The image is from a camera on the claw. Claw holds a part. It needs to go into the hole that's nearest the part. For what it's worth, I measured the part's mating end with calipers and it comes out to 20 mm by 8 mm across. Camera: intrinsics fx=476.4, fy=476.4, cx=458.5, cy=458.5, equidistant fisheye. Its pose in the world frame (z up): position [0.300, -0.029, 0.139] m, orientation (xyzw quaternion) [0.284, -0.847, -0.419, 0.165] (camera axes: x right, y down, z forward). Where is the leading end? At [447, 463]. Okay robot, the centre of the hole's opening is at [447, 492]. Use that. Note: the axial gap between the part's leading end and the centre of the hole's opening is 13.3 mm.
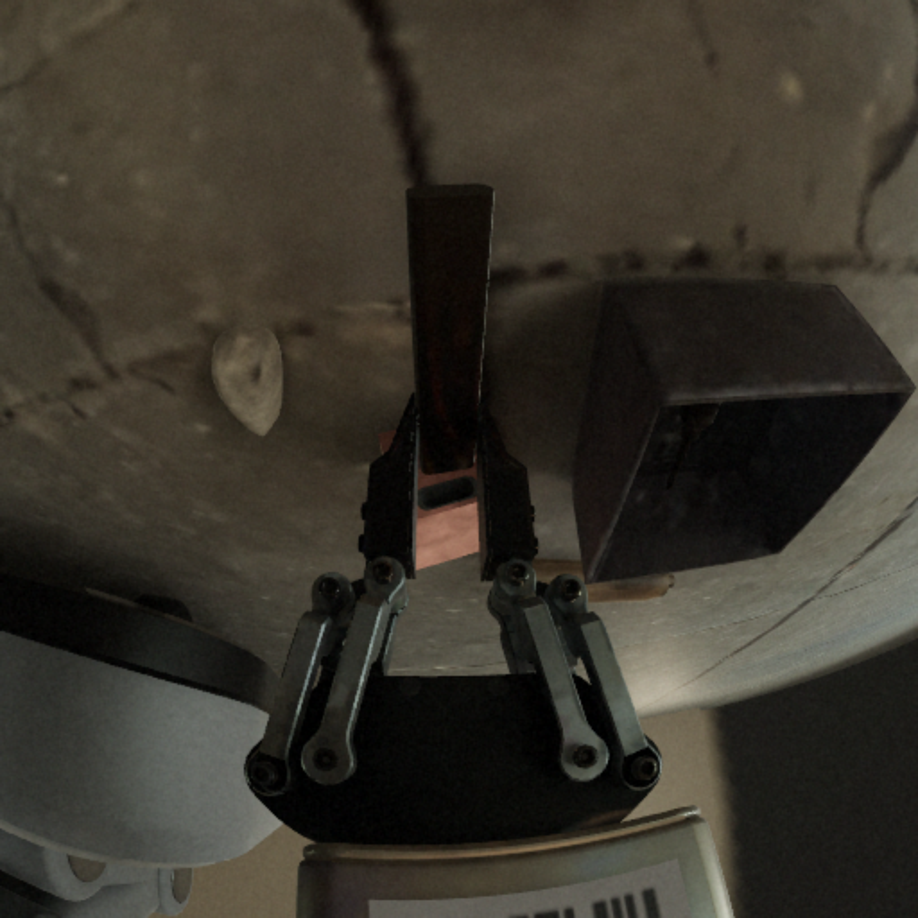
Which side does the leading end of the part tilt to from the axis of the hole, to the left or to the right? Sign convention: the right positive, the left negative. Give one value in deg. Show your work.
Leading end at [447, 463]
50 mm back along its center line: [448, 357]
If it were straight, that would be at [446, 359]
The difference has a component of 2.3 px to the right
At about 3.51 px/mm, that's 2.3 / 3.51 = 0.7 mm
Its tail end leans asin(0.7 / 50) = 1° that way, so its leading end points to the left
So: -1
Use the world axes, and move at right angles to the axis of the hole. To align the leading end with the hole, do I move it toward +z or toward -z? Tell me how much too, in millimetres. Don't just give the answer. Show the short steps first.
Move to the right ≈ 0.0 mm, along [-0.79, -0.61, 0.02]
Move further from the camera ≈ -4.2 mm, along [-0.01, -0.01, -1.00]
z: 0.0 × 0.02 + -4.2 × -1.0 = 4.2 mm
So: 4.2 mm +z
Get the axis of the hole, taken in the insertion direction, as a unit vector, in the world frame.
[-0.61, 0.79, 0.00]
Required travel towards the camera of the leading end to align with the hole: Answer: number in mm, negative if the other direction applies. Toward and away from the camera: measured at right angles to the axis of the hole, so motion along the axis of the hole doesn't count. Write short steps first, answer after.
Leading end at [447, 463], hole at [447, 492]
Gap along the axis ≈ 13.3 mm
Pushed straight in, it lands at [447, 483]
Its miss has a component of 9.2 px further from the camera
Scale that way ≈ 2.18 px/mm
Offset = 9.2 / 2.18 = 4.2 mm
So: 4.2
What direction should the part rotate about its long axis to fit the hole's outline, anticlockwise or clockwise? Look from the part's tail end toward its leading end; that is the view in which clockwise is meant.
anticlockwise
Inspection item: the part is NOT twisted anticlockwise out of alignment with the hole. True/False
True
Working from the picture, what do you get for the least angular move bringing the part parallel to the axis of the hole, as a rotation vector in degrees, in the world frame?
[-1, -1, 1]
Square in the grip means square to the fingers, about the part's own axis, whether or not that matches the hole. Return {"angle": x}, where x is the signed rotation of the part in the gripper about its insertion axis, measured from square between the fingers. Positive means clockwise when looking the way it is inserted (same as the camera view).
{"angle": -11}
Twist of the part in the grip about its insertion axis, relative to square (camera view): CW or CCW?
CCW
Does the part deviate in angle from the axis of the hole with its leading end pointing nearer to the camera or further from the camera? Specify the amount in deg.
1° nearer
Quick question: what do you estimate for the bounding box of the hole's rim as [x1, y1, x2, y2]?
[420, 478, 474, 507]
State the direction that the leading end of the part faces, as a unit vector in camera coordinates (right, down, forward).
[-0.03, 0.61, 0.79]
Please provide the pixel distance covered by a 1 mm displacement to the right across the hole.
2.6
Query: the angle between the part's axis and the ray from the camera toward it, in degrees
37
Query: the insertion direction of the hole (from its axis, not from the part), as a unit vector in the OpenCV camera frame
[-0.01, 0.60, 0.80]
